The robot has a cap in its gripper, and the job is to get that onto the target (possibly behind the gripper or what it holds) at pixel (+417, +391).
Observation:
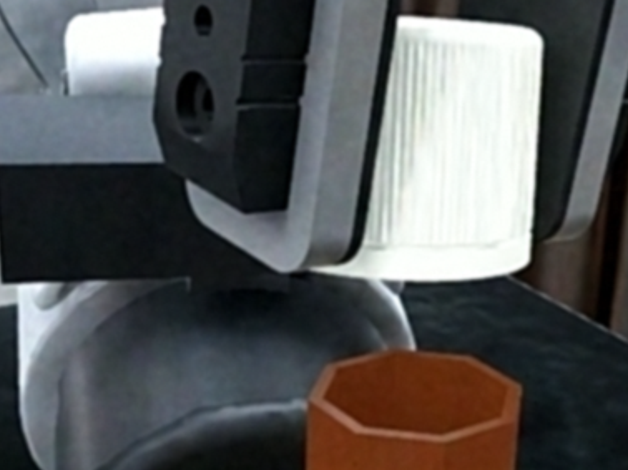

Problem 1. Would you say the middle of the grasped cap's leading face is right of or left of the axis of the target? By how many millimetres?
2.9 mm left

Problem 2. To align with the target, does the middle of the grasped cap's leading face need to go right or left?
right

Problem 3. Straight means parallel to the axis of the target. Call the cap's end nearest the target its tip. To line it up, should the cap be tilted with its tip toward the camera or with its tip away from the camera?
Tilt it 8° with its tip away from the camera.

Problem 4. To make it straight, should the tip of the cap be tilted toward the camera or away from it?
The tip should be tilted 8° away from the camera.

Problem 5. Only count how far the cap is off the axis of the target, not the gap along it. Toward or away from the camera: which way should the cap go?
Toward the camera
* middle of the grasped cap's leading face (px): x=399, y=252
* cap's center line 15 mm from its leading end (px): x=404, y=118
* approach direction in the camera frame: [-0.09, 0.93, 0.36]
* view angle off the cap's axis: 79 degrees
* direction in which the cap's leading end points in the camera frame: [-0.07, 0.97, 0.23]

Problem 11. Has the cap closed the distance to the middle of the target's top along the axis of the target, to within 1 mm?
no
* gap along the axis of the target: 11.9 mm
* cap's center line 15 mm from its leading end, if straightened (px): x=405, y=121
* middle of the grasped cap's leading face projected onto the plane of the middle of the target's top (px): x=394, y=350
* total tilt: 8 degrees
